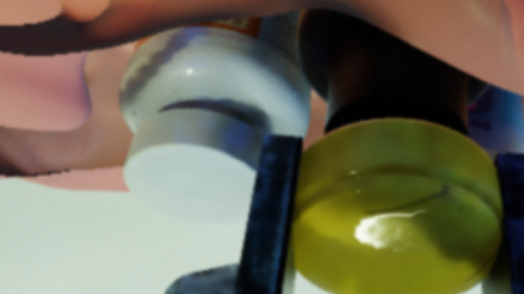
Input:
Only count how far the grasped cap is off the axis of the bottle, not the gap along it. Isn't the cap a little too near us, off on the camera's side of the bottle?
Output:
Yes
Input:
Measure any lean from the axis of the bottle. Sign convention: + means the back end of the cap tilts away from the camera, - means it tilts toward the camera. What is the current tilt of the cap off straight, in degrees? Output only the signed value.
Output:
-5
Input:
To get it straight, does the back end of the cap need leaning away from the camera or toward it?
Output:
Away from the camera
